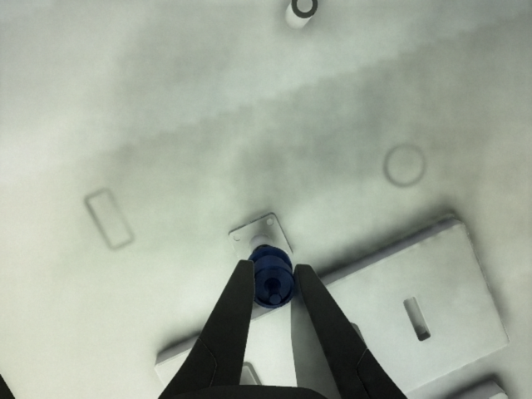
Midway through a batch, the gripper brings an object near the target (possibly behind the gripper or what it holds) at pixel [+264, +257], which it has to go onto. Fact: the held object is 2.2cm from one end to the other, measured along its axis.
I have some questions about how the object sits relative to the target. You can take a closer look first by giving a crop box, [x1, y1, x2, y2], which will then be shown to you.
[230, 210, 330, 310]
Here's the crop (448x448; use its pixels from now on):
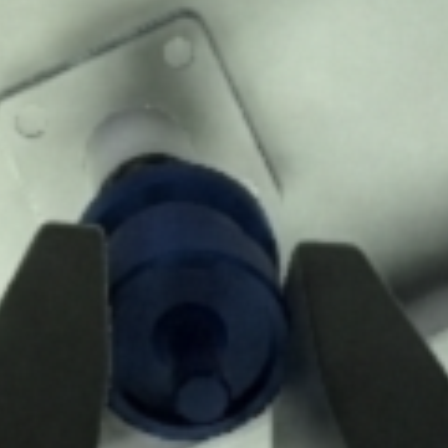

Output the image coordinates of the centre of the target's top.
(155, 213)

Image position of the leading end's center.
(172, 256)

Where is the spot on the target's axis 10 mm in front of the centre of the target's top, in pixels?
(167, 255)

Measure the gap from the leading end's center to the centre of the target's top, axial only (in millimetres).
1

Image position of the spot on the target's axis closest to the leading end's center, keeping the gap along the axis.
(156, 219)

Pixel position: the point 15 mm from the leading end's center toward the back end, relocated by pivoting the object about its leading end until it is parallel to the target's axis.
(193, 326)

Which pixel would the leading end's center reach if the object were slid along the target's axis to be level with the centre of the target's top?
(170, 250)

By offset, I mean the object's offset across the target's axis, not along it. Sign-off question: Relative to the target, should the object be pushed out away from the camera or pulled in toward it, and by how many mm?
In toward the camera, 3 mm

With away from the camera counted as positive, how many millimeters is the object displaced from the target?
3 mm

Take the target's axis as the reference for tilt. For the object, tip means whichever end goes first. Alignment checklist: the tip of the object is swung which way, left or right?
right

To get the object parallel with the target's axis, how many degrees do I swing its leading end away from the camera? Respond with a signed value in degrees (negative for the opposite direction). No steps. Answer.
+6

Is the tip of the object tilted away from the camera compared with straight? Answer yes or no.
no
